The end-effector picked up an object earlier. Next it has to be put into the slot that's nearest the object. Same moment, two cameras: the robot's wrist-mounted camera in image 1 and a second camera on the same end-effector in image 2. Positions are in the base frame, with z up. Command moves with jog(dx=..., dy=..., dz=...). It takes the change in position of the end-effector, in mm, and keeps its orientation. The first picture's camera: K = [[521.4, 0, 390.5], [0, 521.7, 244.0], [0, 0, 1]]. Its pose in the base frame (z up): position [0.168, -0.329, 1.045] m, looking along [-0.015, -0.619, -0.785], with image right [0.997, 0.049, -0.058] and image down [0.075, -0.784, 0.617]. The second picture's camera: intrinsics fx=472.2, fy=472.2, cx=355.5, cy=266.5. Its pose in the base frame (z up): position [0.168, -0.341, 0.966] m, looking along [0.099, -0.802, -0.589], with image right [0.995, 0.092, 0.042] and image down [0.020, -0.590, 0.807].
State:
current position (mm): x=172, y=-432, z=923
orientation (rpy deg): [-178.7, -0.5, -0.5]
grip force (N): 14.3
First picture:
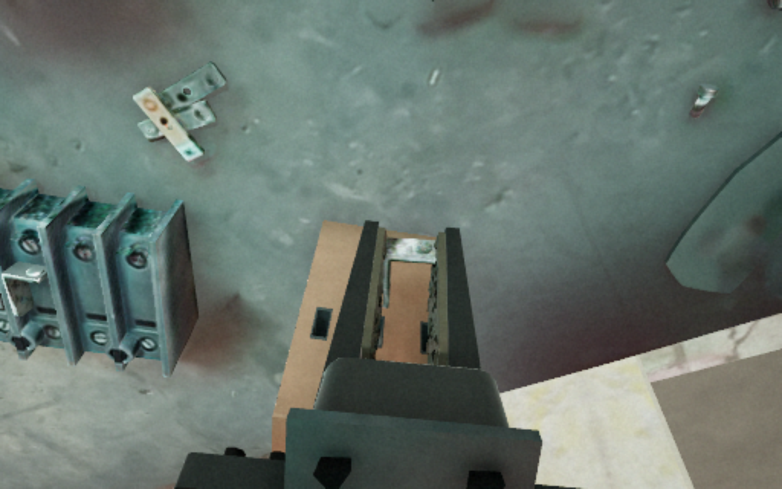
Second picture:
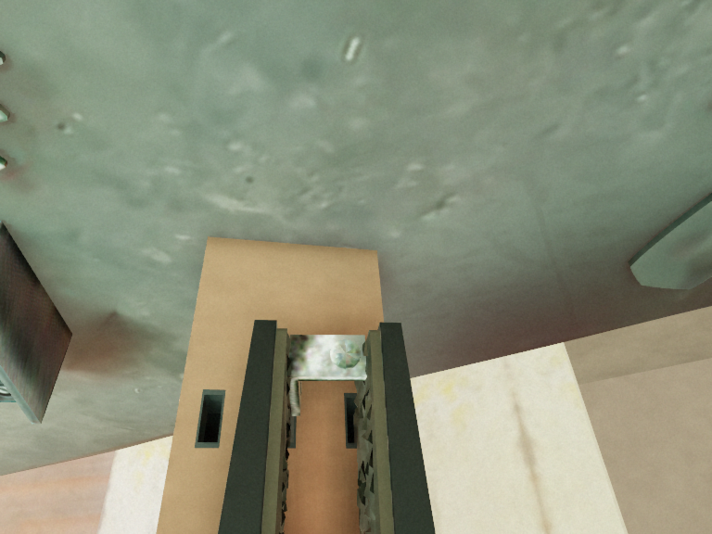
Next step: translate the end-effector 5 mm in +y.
jog(dx=0, dy=5, dz=0)
